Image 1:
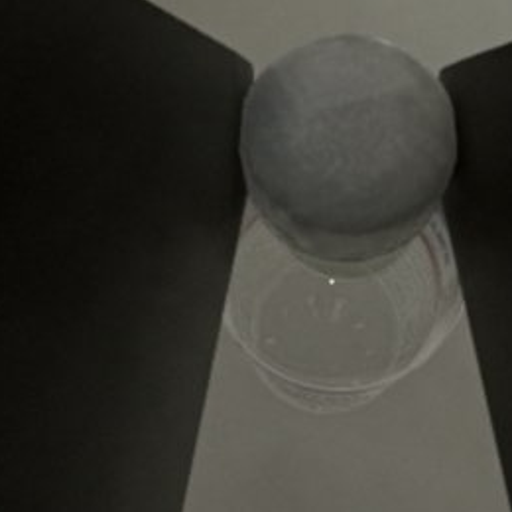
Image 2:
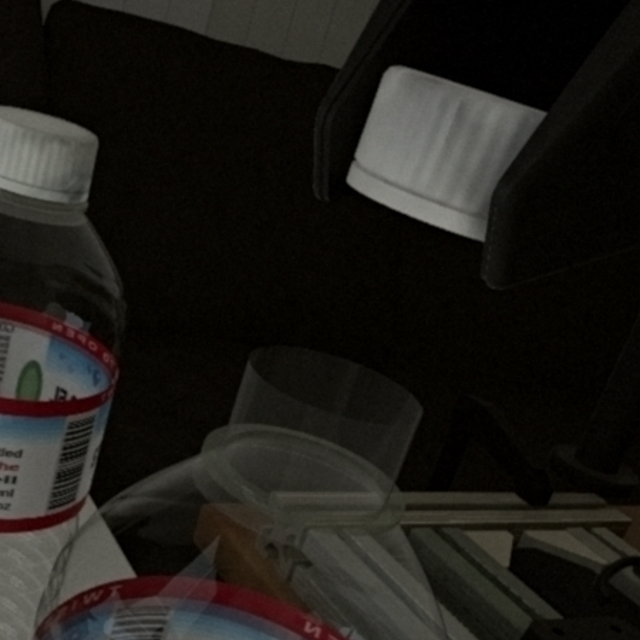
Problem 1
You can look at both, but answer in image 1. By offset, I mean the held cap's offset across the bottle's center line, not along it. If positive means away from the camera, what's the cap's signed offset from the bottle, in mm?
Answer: -7.8 mm
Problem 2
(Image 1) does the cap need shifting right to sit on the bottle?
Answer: yes
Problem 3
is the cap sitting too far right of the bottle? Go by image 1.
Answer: no
